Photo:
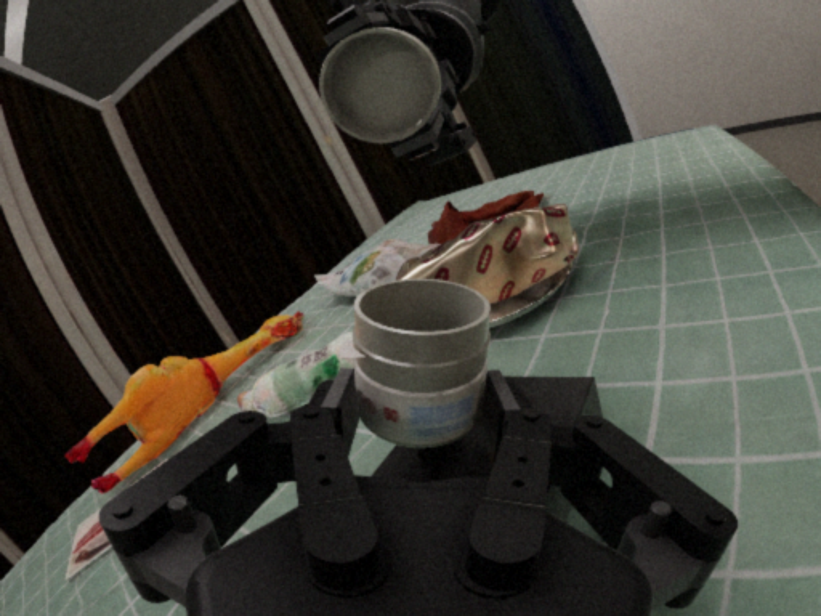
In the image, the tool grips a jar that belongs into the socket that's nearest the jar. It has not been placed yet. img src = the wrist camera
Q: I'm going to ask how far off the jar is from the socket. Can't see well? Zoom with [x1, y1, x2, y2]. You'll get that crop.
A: [200, 226, 590, 616]
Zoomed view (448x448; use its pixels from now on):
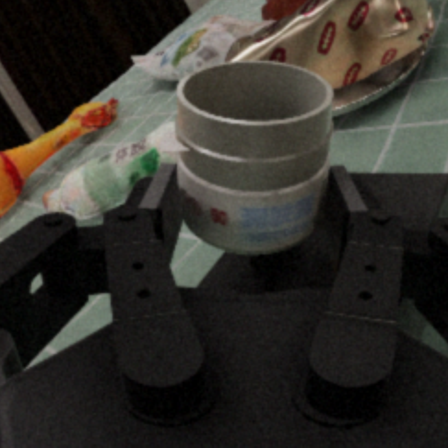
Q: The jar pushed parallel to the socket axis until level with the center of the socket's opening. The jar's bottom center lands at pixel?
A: [276, 252]
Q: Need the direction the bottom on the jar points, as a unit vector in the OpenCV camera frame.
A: [-0.01, 0.91, 0.41]
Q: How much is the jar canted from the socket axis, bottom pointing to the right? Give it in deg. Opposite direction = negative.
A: -24
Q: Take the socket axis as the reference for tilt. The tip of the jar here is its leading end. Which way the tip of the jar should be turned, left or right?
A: It should be turned to the right.
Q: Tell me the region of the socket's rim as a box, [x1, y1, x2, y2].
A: [250, 194, 383, 298]
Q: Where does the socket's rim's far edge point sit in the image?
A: [293, 206]
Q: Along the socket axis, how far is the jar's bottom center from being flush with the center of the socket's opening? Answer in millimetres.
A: 21.8 mm
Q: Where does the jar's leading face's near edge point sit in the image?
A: [269, 257]
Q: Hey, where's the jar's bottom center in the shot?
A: [251, 210]
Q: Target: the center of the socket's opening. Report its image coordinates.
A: [314, 241]
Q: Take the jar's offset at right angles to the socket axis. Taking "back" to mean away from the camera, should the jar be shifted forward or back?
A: forward
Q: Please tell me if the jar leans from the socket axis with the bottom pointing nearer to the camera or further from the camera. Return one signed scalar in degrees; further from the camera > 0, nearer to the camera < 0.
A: 8
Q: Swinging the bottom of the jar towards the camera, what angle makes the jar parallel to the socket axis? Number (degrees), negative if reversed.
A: 8
